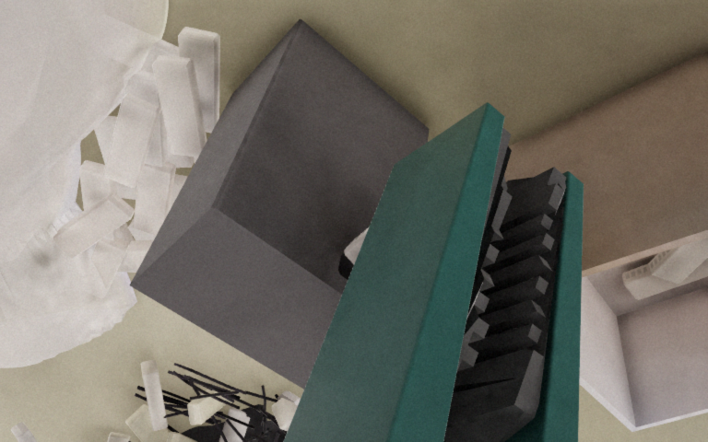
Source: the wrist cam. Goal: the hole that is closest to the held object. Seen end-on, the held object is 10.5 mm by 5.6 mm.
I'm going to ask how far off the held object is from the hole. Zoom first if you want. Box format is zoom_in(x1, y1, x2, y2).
zoom_in(300, 210, 430, 340)
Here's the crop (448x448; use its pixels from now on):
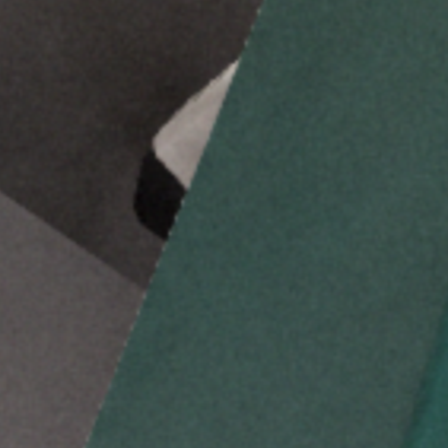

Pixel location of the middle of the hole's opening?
(208, 225)

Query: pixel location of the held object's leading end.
(214, 190)

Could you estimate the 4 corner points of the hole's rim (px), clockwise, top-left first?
(147, 138), (282, 234), (269, 314), (129, 216)

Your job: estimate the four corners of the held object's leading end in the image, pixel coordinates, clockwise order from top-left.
(172, 109), (284, 230), (256, 274), (140, 149)

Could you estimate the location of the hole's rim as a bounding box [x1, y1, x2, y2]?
[129, 138, 282, 314]

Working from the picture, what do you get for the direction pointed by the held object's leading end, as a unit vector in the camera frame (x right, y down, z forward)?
[-0.65, 0.55, 0.52]

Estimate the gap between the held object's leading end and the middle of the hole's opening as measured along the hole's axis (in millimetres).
1.5 mm

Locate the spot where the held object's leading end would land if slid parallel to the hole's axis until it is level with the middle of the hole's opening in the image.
(198, 201)

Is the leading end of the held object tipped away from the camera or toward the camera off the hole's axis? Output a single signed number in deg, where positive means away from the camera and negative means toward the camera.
-5

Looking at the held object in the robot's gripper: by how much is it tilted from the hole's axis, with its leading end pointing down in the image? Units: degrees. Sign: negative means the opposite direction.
3

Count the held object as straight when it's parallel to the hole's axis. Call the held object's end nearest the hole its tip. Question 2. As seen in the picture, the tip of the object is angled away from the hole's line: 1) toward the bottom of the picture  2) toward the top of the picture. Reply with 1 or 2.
1

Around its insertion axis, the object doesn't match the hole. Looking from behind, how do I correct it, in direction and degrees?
Counter-clockwise by 20°

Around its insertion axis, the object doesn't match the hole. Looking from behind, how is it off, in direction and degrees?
Clockwise by 20°
